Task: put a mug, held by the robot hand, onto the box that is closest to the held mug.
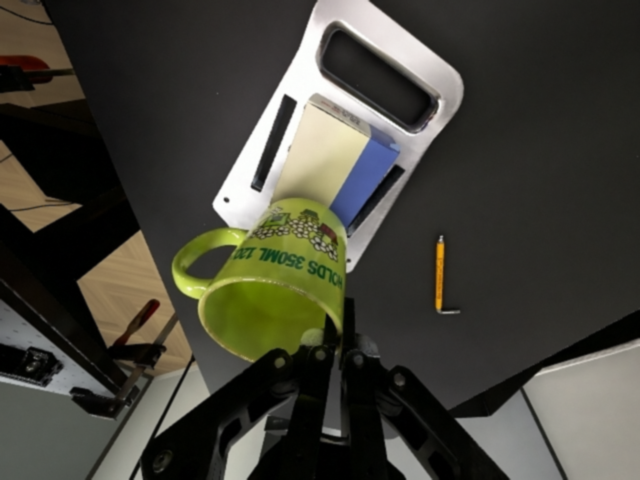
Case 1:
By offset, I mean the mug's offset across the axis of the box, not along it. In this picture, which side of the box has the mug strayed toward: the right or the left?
It has strayed toward the right.

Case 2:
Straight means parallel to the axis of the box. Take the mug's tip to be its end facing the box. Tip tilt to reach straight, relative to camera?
4° toward the camera.

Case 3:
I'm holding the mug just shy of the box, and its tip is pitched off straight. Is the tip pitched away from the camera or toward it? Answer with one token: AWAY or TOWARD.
AWAY

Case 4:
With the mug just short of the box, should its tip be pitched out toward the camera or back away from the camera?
Out toward the camera
